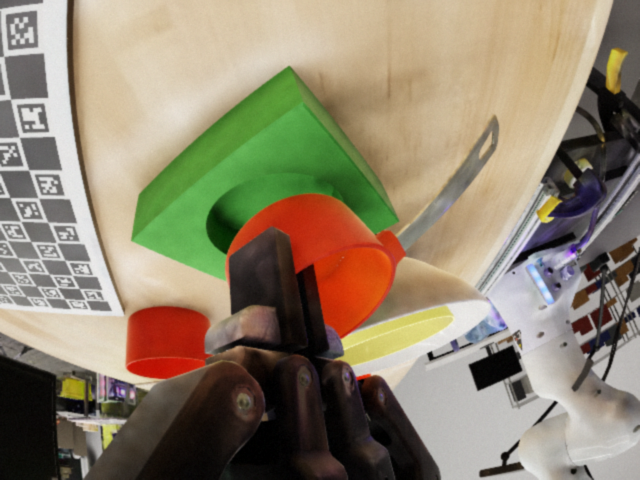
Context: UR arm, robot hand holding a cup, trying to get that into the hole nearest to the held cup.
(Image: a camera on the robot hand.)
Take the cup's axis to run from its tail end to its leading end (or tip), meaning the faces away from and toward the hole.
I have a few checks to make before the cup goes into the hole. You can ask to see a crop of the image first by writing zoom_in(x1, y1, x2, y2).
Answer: zoom_in(170, 100, 420, 350)
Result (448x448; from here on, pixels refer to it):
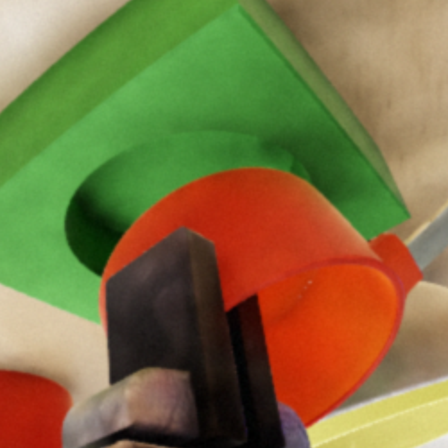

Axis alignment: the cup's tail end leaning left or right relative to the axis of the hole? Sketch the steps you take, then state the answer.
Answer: Leading end at (218, 271)
30 mm back along its center line: (278, 360)
If it were straight, that would be at (242, 385)
The difference has a component of 38.8 px right
At about 4.67 px/mm, that's 38.8 / 4.67 = 8.3 mm
Its tail end leans asin(8.3 / 30) = 16° that way, so its leading end points left
Answer: Right

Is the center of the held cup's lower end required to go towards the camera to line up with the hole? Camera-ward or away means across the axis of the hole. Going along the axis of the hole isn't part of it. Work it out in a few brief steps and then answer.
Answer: Leading end at (218, 271), hole at (191, 224)
Gap along the axis ≈ 16.8 mm
Pushed straight in, it lands at (207, 217)
Its miss has a component of 3.4 px towards the camera
Scale that way ≈ 2.34 px/mm
Offset = 3.4 / 2.34 = 1.5 mm
Answer: No

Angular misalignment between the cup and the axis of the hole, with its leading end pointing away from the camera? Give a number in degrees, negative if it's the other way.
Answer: 11

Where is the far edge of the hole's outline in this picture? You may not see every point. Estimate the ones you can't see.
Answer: (205, 287)

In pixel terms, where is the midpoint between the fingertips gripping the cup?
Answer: (176, 272)

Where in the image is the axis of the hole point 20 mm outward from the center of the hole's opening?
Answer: (203, 289)

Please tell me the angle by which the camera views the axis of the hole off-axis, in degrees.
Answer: 53

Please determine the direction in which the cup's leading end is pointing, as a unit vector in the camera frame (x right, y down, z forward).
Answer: [-0.48, -0.61, 0.64]
